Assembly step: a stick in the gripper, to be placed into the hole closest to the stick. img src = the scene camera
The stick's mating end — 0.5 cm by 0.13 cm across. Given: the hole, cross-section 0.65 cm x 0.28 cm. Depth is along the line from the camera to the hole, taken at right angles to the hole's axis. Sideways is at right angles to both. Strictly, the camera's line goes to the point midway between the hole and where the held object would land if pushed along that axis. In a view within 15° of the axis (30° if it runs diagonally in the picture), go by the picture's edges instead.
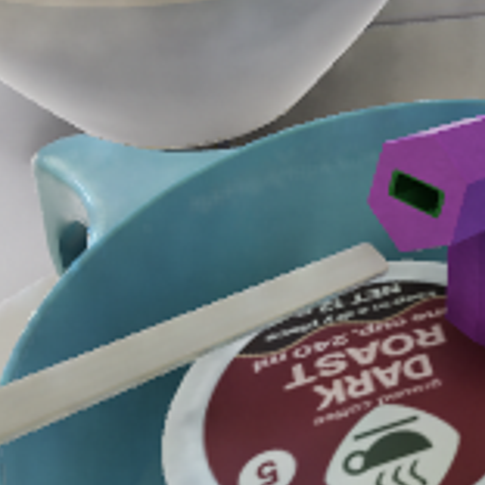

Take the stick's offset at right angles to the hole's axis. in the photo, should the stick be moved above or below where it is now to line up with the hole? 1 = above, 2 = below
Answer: 1

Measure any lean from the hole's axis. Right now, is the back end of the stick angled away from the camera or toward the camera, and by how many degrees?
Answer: Away from the camera, 5 degrees

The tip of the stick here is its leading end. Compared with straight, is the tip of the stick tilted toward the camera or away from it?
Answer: The tip is tilted 5° toward the camera.

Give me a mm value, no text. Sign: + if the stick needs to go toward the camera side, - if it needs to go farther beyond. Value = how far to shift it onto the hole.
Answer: 7.7

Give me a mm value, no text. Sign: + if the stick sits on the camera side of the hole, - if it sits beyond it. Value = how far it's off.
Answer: -7.7

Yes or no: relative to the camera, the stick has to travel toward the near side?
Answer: Yes

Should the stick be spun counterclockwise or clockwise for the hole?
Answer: Counterclockwise

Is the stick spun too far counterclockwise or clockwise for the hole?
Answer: Clockwise
